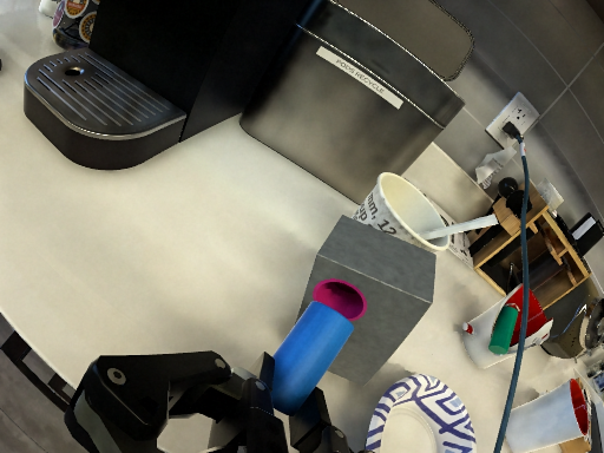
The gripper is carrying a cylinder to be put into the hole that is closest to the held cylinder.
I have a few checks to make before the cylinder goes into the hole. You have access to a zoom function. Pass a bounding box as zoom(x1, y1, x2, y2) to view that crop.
zoom(250, 250, 430, 430)
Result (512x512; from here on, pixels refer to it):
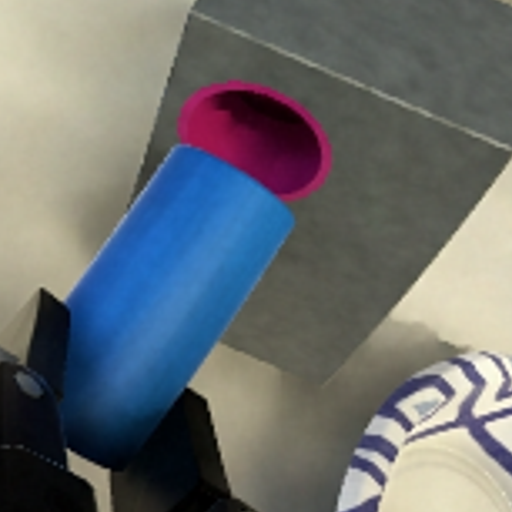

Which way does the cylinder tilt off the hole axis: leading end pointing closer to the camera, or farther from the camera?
Closer

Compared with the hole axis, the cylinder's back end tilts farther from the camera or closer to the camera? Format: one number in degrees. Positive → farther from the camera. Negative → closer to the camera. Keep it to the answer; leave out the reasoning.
29

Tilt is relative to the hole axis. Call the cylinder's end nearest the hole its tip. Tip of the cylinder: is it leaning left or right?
Right.

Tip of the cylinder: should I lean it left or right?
Left.
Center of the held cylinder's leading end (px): [235, 183]
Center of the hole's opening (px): [253, 145]
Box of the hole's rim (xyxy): [187, 90, 321, 195]
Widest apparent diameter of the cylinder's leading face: 143 px
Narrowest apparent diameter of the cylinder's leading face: 28 px
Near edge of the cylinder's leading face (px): [236, 166]
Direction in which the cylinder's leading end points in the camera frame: [0.56, -0.74, 0.37]
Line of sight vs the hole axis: 46°
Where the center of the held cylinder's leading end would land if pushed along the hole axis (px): [252, 146]
